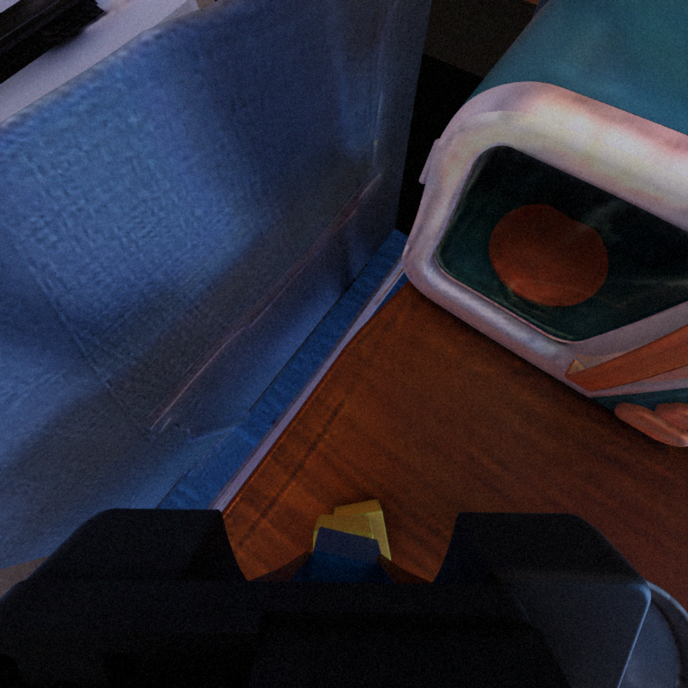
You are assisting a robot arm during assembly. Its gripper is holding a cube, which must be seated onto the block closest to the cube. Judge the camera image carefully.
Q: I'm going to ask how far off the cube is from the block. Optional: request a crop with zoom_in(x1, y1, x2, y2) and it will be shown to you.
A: zoom_in(270, 510, 430, 670)
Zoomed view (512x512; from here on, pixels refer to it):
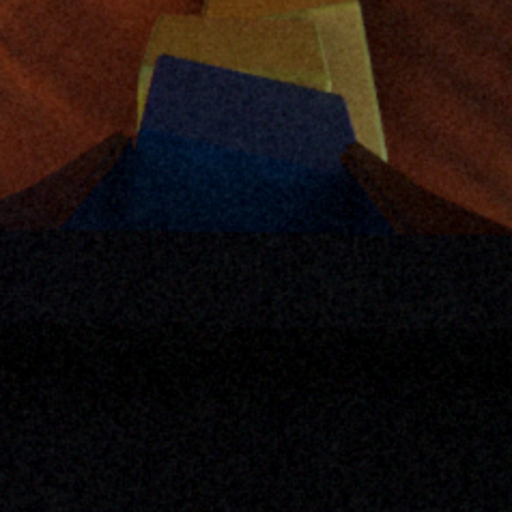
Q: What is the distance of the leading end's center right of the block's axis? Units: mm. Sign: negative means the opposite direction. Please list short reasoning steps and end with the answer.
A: Leading end at [231, 184], block at [233, 187]
Gap along the axis ≈ 0.6 mm
Pushed straight on, it lands at [231, 182]
Its miss has a component of 2.4 px left
Scale that way ≈ 6.85 px/mm
Offset = 2.4 / 6.85 = 0.4 mm
Answer: -0.4
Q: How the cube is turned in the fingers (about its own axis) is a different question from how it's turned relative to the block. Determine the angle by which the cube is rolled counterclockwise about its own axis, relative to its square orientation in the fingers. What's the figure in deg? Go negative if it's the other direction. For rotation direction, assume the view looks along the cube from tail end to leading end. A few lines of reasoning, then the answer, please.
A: Across its leading end, its midline runs from [135, 161] to [328, 207]
Square in the fingers, that would run from [132, 183] to [330, 185]
So it's rolled about 11° clockwise
Answer: -11
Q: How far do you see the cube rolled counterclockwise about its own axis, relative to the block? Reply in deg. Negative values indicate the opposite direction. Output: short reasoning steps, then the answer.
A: Across its leading end, its midline runs from [135, 161] to [328, 207]
Matched to the block, that would run from [132, 183] to [330, 184]
So it's rolled about 11° clockwise
Answer: -11
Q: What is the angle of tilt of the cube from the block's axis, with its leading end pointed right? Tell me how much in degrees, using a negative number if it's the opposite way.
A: -1
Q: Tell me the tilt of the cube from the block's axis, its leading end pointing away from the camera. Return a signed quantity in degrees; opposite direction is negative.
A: -1
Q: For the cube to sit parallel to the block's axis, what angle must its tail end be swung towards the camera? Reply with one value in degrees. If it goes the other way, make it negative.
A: +1
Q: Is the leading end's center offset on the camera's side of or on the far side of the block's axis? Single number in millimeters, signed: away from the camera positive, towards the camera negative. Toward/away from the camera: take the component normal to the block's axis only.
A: -0.6
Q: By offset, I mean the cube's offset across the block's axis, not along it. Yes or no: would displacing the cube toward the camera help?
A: No
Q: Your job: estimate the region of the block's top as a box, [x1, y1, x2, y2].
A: [130, 67, 335, 316]
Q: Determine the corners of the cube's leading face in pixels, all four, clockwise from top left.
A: [158, 50], [346, 94], [309, 326], [111, 277]
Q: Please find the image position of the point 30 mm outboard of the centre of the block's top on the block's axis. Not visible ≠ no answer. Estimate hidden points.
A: [229, 303]
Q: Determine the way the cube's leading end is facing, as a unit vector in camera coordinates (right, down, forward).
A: [0.00, 0.25, 0.97]
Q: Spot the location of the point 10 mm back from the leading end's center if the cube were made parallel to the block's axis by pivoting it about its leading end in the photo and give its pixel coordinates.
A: [230, 217]
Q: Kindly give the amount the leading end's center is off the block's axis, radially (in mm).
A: 0.7 mm
